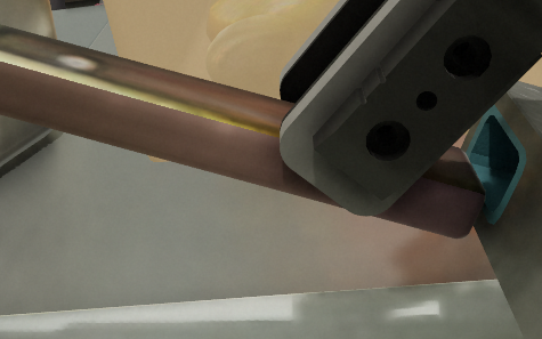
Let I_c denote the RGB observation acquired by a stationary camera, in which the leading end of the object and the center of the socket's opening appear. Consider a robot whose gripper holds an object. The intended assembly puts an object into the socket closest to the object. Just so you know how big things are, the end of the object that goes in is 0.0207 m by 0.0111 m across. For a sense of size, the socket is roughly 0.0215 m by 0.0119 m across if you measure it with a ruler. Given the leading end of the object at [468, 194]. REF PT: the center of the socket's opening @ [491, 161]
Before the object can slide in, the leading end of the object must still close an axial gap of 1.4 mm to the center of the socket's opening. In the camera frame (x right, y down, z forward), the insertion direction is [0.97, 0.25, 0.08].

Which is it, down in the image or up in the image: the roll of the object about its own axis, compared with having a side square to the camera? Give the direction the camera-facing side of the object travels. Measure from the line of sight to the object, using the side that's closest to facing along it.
down
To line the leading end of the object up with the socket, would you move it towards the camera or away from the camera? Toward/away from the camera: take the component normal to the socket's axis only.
towards
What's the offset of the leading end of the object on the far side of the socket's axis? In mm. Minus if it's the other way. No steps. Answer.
2.5
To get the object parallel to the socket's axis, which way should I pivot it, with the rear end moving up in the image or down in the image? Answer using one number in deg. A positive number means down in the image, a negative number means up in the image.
0
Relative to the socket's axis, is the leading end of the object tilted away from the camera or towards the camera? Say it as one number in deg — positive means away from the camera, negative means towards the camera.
0
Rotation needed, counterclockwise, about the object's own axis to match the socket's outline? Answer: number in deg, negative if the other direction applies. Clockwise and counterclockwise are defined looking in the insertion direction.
0
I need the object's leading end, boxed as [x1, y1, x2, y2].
[446, 148, 493, 244]
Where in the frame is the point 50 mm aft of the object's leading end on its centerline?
[208, 124]
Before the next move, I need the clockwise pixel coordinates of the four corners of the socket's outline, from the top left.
[490, 110], [522, 158], [492, 218], [465, 164]
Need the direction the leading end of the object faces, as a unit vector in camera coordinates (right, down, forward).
[0.96, 0.25, 0.08]
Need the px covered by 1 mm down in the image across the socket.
5.6
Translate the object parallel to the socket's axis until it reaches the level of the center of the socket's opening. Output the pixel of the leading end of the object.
[475, 196]
